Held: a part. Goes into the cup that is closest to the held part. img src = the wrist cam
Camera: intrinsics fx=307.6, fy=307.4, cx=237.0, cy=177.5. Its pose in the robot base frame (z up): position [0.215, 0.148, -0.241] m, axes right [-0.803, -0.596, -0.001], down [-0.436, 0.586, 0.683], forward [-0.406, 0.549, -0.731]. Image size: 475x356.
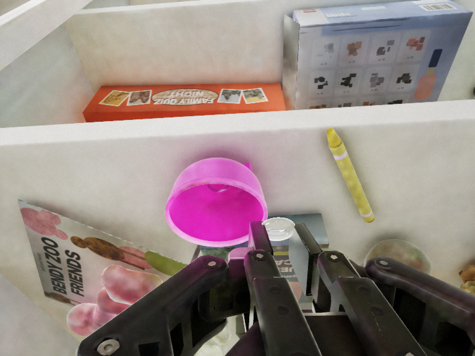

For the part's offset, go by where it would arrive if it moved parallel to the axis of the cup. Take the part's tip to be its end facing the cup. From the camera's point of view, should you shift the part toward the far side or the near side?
The far side
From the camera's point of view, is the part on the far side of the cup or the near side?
The near side
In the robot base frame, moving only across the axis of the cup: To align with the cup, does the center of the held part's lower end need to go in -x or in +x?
+x
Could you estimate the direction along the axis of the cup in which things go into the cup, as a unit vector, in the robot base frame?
[0.00, 0.00, -1.00]
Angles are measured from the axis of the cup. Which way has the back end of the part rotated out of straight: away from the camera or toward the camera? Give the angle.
Away from the camera, 10.9°
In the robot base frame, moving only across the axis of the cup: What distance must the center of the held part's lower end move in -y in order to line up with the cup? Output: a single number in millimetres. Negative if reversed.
-23.8
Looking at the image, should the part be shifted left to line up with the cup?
Yes
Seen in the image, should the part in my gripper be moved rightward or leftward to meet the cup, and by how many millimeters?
Leftward, 33.5 mm
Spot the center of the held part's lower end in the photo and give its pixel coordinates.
(276, 223)
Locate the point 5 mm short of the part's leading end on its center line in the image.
(277, 232)
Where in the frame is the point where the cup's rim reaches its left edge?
(169, 218)
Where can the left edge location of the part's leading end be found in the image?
(259, 224)
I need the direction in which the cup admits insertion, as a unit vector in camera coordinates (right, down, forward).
[0.00, -0.68, 0.73]
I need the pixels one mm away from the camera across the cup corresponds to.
1.1
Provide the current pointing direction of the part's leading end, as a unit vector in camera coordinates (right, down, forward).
[-0.02, -0.81, 0.59]
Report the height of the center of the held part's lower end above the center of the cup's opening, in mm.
8.3 mm
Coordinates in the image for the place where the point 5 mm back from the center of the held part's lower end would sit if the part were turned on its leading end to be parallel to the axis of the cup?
(277, 231)
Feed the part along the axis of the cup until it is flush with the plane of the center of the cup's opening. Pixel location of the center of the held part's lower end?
(275, 212)
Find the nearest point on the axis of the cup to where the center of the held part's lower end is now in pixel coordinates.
(215, 229)
